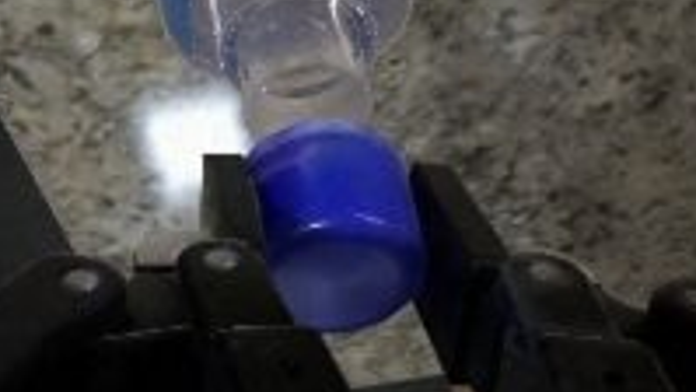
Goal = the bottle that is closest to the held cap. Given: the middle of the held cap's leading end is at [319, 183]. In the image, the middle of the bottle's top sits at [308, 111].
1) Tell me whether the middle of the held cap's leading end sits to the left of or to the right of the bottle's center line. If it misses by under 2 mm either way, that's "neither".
neither

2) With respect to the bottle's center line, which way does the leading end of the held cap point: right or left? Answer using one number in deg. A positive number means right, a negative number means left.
0

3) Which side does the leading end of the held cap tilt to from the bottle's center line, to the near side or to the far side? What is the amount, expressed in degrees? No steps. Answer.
far side, 1°
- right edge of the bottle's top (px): [375, 99]
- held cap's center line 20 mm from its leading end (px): [333, 268]
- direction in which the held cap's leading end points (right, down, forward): [0.00, -0.64, 0.77]
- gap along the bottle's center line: 1.7 cm
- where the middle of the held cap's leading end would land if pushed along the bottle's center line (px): [308, 120]
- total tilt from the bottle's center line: 1°
